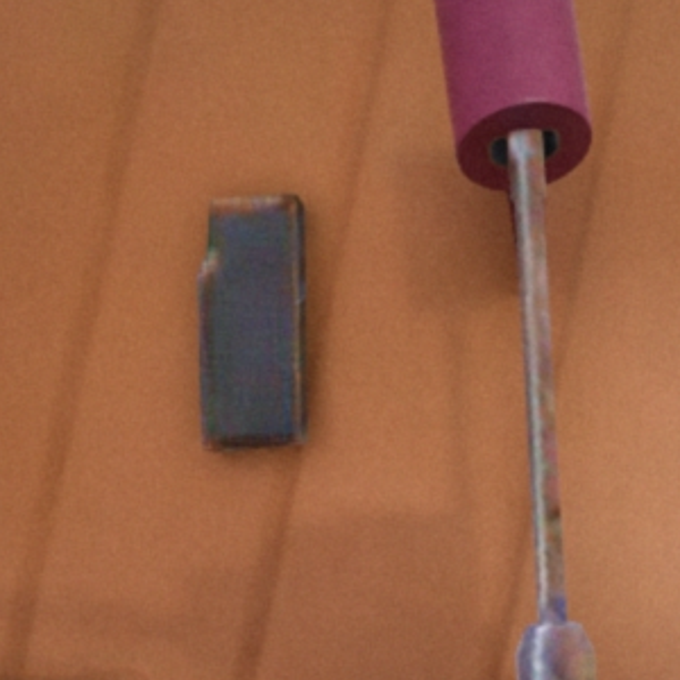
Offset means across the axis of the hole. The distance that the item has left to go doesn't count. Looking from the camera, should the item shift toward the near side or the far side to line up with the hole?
Far side

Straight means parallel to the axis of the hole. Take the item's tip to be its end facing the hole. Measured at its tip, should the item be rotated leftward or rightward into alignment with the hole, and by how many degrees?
Leftward, 5°

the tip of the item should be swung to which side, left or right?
left
